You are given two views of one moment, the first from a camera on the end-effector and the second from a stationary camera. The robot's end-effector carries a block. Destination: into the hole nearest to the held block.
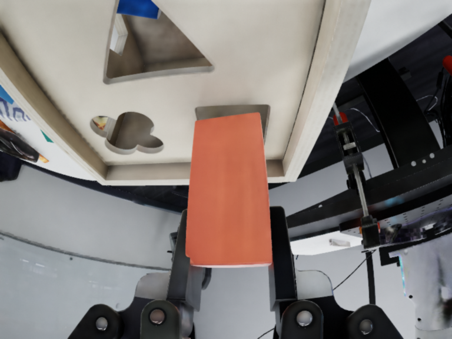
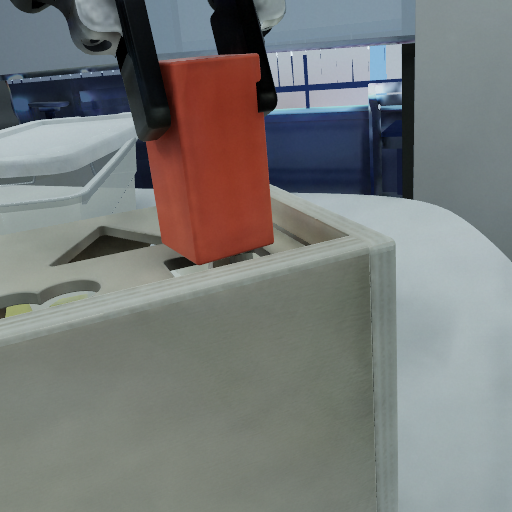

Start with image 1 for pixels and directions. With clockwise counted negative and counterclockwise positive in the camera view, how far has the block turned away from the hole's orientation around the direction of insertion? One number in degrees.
+9°

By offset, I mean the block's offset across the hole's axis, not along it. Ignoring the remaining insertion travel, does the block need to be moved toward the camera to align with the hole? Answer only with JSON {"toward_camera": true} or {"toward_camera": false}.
{"toward_camera": false}

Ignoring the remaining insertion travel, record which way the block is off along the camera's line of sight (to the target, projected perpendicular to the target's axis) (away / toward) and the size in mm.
Toward, 4.1 mm

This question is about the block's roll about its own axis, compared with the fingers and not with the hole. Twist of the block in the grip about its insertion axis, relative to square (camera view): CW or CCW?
CCW
